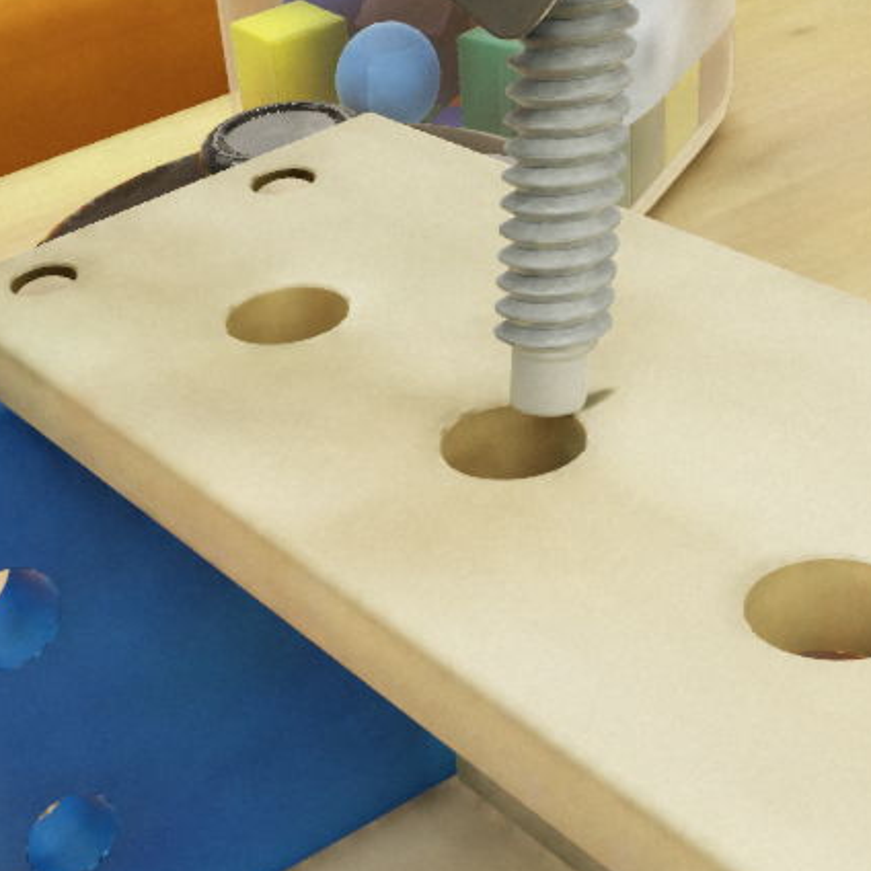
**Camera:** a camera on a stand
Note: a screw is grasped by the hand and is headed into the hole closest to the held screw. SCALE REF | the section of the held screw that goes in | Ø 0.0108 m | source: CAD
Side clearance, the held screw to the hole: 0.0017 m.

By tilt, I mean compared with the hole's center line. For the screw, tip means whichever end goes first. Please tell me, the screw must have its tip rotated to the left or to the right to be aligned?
To the right.

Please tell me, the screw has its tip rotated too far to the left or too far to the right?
Too far to the left.

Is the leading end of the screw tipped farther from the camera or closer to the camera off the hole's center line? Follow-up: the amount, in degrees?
8 deg closer

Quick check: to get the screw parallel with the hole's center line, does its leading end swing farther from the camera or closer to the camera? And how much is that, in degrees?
8 deg farther
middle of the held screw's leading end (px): (546, 404)
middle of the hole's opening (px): (512, 439)
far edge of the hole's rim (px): (511, 402)
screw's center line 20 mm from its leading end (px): (561, 195)
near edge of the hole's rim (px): (513, 478)
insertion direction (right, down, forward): [0.16, 0.74, 0.65]
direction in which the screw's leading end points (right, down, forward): [0.04, 0.82, 0.56]
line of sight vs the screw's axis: 68 deg
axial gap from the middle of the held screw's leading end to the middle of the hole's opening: 3.4 mm
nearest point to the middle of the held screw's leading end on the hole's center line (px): (511, 408)
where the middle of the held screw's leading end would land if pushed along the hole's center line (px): (548, 435)
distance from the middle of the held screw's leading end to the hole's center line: 3.4 mm
